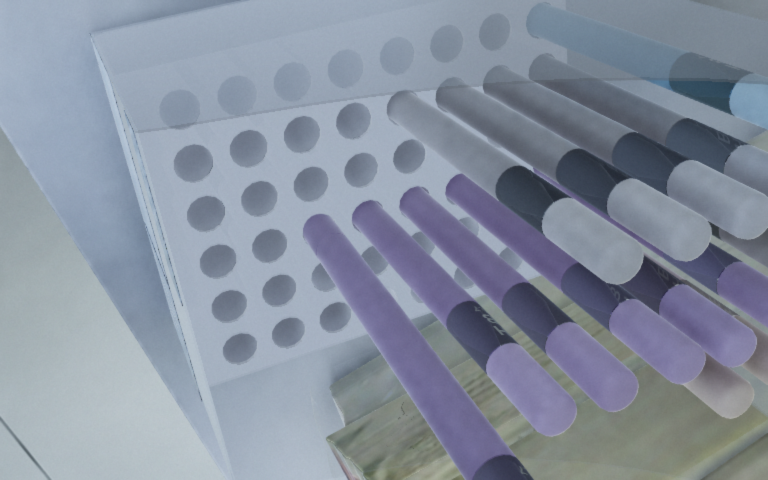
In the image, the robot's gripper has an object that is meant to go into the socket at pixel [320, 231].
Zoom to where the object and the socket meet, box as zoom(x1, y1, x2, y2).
zoom(230, 150, 370, 290)
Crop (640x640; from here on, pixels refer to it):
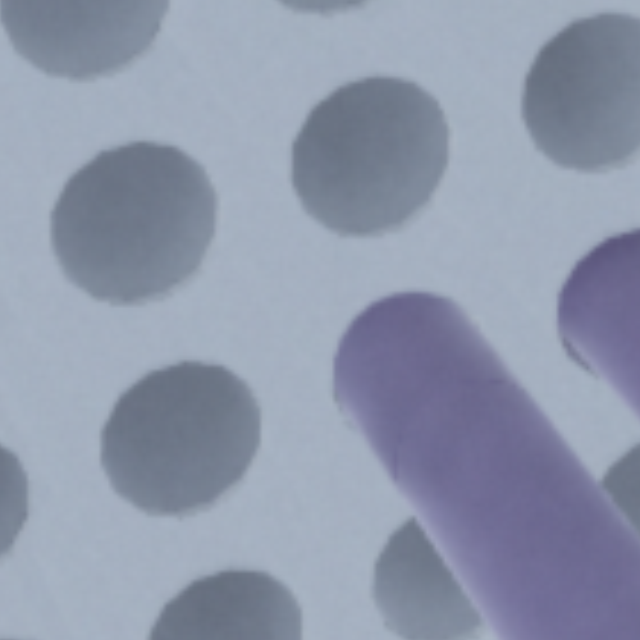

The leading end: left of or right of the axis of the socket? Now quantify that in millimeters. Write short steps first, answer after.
Leading end at (401, 354), socket at (412, 372)
Gap along the axis ≈ 8.7 mm
Pushed straight in, it lands at (353, 294)
Its miss has a component of 56.5 px left
Scale that way ≈ 16.99 px/mm
Offset = 56.5 / 16.99 = 3.3 mm
So: 3.3 mm left

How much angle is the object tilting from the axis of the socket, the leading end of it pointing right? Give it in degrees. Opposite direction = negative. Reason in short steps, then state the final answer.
Leading end at (401, 354)
30 mm back along its center line: (577, 600)
If it were straight, that would be at (593, 597)
The difference has a component of 15.4 px left
At about 19.71 px/mm, that's 15.4 / 19.71 = 0.8 mm
Its back end leans asin(0.8 / 30) = 2° that way, so its leading end points right
So: +2

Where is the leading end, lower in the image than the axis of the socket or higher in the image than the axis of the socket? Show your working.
Leading end at (401, 354), socket at (412, 372)
Gap along the axis ≈ 8.7 mm
Pushed straight in, it lands at (353, 294)
Its miss has a component of 87.9 px up in the image
Scale that way ≈ 15.97 px/mm
Offset = 87.9 / 15.97 = 5.5 mm
So: higher
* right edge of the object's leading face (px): (476, 343)
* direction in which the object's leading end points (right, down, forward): [-0.35, -0.41, 0.84]
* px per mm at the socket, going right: 16.8
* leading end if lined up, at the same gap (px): (461, 434)
